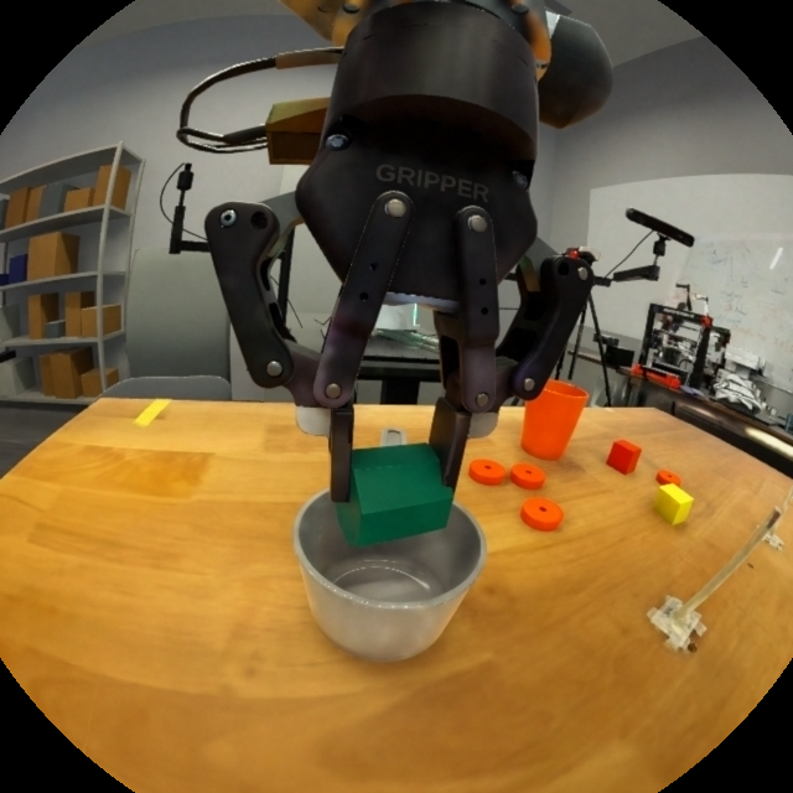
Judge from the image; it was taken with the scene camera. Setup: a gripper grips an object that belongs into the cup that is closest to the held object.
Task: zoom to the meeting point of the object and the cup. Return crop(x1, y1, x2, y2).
crop(190, 320, 590, 720)
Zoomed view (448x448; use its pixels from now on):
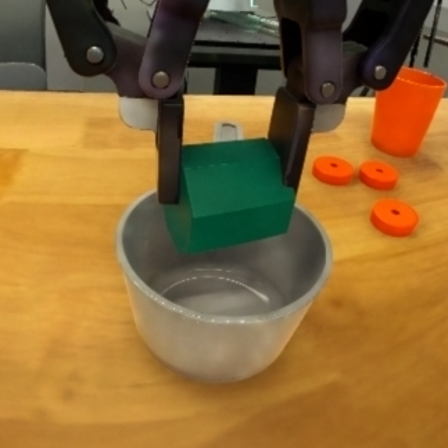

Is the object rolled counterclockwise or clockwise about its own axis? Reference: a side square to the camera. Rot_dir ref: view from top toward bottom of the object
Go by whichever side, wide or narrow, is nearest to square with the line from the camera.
counterclockwise

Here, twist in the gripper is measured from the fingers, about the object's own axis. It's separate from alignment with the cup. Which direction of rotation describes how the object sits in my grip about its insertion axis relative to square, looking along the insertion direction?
Counterclockwise

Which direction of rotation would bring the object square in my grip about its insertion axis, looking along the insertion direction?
Clockwise

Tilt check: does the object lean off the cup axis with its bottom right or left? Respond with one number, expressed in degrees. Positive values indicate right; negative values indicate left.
0

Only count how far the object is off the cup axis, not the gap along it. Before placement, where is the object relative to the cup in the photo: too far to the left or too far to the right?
It's too far to the left.

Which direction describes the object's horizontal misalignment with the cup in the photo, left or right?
Left

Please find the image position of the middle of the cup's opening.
(225, 235)

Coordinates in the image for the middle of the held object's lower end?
(217, 232)

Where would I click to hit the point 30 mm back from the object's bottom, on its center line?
(226, 169)

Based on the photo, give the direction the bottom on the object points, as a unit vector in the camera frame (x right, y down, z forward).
[-0.12, 0.95, 0.31]

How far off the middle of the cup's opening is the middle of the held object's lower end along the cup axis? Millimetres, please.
1.2 mm

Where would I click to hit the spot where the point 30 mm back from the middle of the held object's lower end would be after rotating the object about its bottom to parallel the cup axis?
(226, 168)

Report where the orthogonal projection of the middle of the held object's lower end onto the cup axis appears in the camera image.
(226, 232)

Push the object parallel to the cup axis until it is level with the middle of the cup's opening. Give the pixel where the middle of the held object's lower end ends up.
(217, 234)
